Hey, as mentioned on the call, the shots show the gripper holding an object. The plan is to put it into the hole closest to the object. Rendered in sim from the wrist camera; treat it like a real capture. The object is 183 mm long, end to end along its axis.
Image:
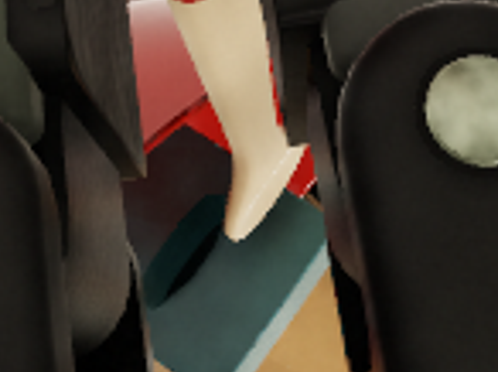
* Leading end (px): (270, 197)
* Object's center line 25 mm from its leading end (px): (263, 172)
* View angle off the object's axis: 13.1 degrees

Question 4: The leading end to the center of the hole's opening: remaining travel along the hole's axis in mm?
Can't tell exactly from nearly end-on: roughly 0 to 10 mm. A look from the side would settle it.
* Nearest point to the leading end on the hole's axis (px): (180, 246)
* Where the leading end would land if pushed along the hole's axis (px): (271, 203)
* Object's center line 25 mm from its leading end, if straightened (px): (263, 169)

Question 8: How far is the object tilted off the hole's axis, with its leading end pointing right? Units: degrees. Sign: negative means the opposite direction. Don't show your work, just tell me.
-0.1

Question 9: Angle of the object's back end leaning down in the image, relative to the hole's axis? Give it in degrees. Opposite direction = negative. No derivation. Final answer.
+1.2

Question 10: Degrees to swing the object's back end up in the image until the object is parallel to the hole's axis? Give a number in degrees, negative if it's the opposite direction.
+1.2

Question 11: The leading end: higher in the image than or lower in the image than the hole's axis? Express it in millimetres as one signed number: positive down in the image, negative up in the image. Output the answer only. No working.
-11.6

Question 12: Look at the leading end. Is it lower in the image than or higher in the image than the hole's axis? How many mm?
11.6 mm higher

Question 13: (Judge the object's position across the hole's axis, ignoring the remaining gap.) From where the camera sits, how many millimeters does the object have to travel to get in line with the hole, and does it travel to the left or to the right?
21.8 mm, to the left

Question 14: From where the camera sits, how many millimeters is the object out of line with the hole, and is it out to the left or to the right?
21.8 mm, to the right
